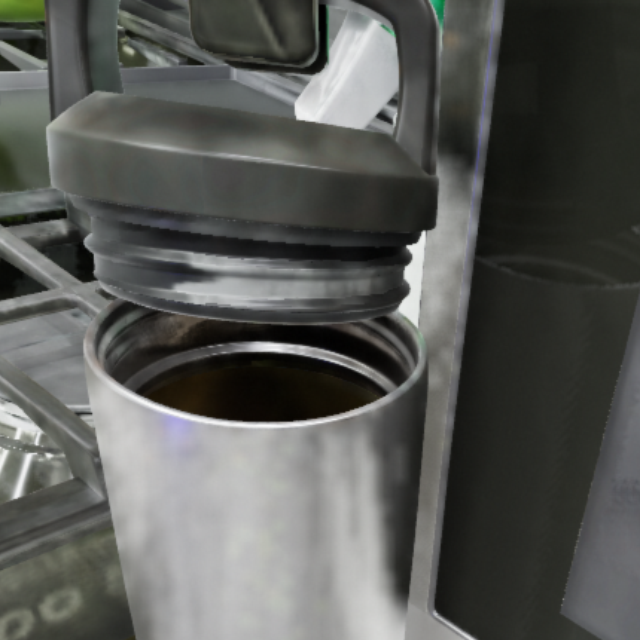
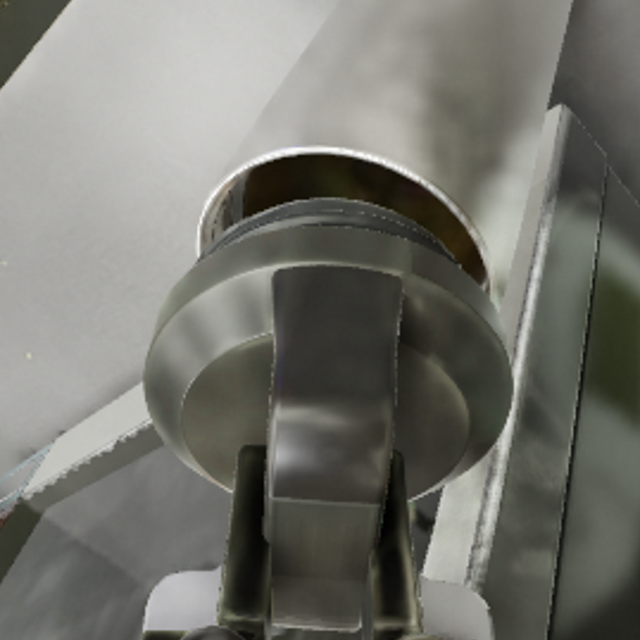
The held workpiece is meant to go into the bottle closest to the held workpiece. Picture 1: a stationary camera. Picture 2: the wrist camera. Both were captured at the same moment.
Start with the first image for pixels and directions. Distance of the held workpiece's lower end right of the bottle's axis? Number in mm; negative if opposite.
-0.9
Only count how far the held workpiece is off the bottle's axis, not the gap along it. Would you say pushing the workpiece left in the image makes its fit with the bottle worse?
Yes
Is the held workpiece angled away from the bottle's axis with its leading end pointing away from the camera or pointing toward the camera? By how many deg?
Toward, 14°
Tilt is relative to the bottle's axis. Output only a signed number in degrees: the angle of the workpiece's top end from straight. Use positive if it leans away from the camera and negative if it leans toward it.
14
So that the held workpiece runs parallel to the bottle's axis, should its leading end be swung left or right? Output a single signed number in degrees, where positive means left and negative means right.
-2
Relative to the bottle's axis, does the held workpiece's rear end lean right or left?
Right
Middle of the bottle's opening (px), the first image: (263, 338)
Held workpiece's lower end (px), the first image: (257, 296)
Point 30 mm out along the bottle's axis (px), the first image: (257, 205)
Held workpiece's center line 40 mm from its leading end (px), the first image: (254, 94)
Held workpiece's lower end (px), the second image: (329, 310)
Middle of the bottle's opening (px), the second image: (338, 286)
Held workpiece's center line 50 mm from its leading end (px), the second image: (321, 488)
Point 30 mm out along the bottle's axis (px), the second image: (300, 374)
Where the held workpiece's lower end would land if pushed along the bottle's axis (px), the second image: (340, 284)
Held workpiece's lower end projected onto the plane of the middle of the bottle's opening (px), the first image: (259, 337)
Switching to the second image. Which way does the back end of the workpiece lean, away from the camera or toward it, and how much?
Toward the camera, 4 degrees.
